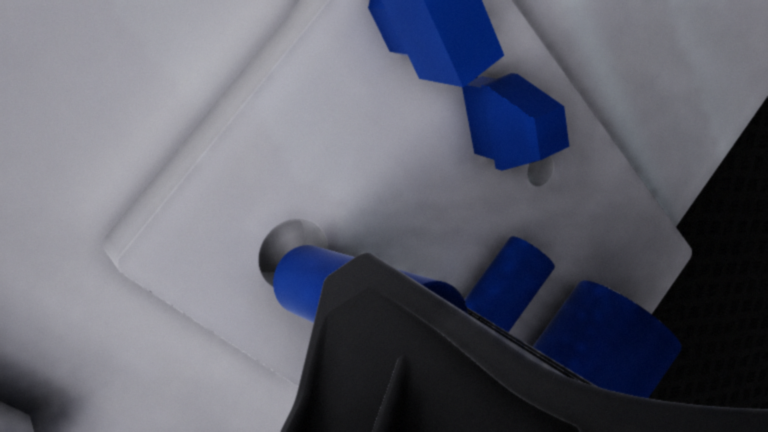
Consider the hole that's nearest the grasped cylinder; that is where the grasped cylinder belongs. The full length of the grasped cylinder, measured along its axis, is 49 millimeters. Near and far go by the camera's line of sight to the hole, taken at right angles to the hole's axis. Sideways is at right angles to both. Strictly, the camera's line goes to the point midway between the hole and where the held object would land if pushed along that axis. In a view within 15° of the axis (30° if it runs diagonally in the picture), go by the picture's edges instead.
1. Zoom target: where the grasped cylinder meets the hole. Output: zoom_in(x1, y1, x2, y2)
zoom_in(190, 190, 360, 360)
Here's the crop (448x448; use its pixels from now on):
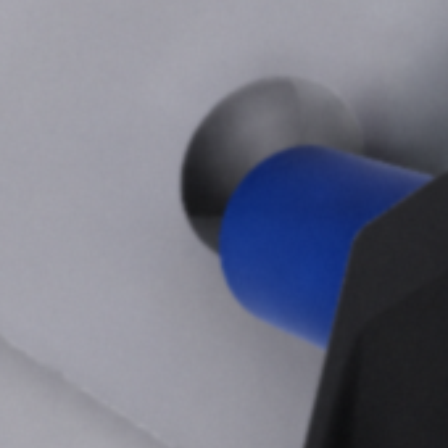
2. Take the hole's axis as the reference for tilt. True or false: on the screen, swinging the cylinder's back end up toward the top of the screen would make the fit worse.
True
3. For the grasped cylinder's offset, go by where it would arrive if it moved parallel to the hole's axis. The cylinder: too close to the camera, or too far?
Too far
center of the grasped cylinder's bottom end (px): (301, 236)
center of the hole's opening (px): (274, 171)
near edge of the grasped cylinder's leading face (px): (233, 187)
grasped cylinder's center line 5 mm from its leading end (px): (328, 246)
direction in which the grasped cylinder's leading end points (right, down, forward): [-0.54, -0.10, 0.84]
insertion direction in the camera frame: [-0.51, -0.25, 0.82]
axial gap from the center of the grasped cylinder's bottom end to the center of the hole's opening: 3.7 mm
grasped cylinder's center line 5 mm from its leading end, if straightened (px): (327, 255)
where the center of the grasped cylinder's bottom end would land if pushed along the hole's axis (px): (284, 222)
